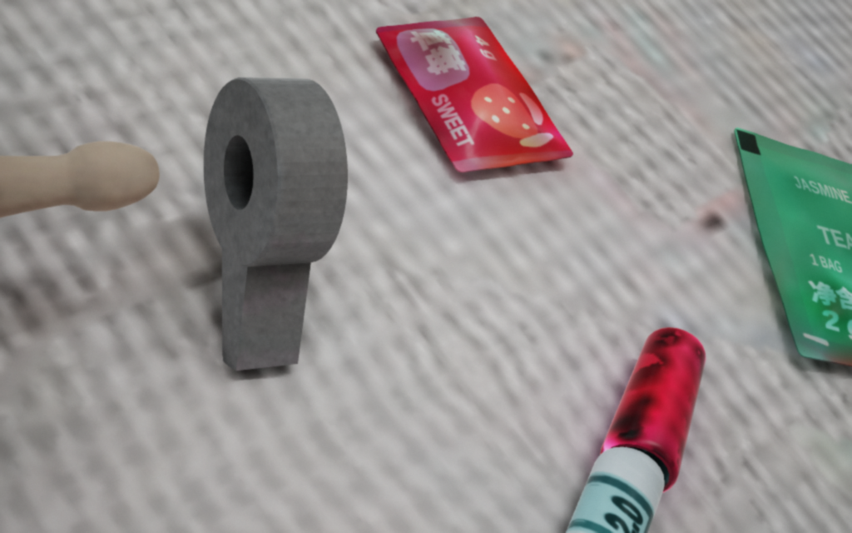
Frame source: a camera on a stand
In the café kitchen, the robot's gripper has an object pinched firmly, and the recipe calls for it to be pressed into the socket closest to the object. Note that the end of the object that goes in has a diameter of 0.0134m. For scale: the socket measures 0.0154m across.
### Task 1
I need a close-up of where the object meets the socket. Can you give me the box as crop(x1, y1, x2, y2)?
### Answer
crop(0, 0, 400, 400)
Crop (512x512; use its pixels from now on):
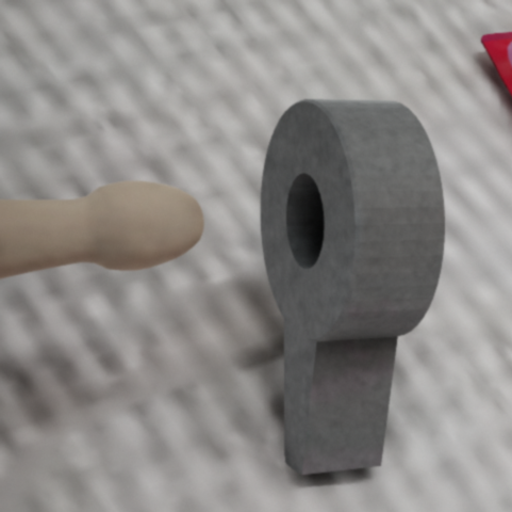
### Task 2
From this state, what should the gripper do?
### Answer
Tilt the object's back end 4 degrees up in the image and 4 degrees closer to the camera, pivoting on its leading end. Move the object 1 mm down in the image and 4 mm farther from the camera. Then slide it straight in.
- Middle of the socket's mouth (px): (304, 221)
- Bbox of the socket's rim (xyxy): [286, 173, 324, 268]
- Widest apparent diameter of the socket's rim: 96 px
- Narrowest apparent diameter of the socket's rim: 38 px
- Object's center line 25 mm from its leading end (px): (34, 234)
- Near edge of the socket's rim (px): (324, 220)
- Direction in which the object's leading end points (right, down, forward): [0.88, -0.13, 0.46]
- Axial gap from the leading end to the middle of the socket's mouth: 19 mm
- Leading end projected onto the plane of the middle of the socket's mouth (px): (313, 216)
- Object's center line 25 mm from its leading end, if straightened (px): (36, 222)
